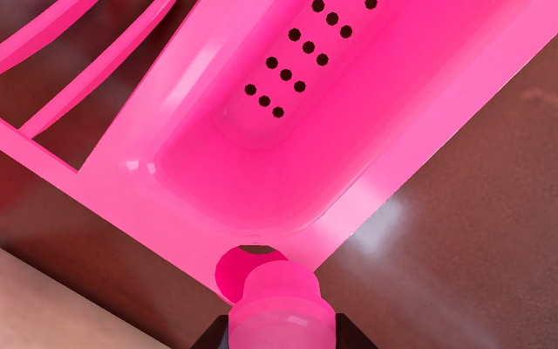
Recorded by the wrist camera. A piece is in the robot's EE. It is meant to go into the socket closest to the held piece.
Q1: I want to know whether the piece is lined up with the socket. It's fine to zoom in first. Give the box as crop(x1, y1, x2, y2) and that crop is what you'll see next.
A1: crop(140, 129, 360, 349)
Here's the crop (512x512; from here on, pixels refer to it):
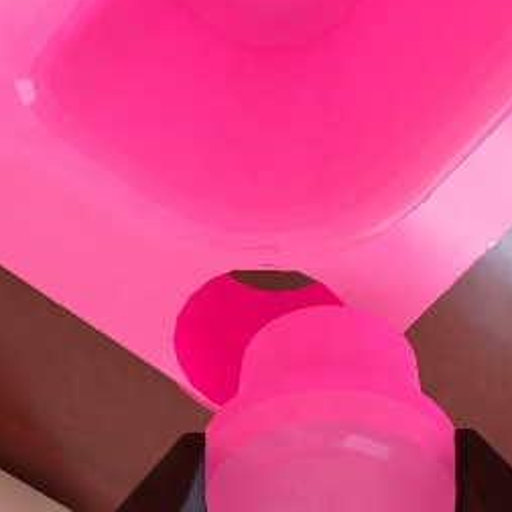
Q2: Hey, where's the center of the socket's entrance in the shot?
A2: (265, 343)
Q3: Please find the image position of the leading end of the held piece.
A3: (329, 372)
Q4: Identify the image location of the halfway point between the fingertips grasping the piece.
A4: (329, 474)
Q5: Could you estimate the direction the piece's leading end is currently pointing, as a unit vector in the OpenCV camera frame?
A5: [0.00, -0.50, 0.87]
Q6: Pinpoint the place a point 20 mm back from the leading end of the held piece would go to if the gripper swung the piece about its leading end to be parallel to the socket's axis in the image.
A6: (330, 488)
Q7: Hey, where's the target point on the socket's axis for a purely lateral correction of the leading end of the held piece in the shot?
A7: (263, 370)
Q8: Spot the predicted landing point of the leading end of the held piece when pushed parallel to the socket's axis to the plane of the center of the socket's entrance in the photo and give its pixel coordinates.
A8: (328, 345)
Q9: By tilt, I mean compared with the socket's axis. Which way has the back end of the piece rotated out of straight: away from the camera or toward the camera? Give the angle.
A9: Away from the camera, 9°
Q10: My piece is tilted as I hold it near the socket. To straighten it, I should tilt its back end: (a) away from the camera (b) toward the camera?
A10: b
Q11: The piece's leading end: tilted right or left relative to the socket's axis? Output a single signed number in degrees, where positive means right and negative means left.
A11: 0
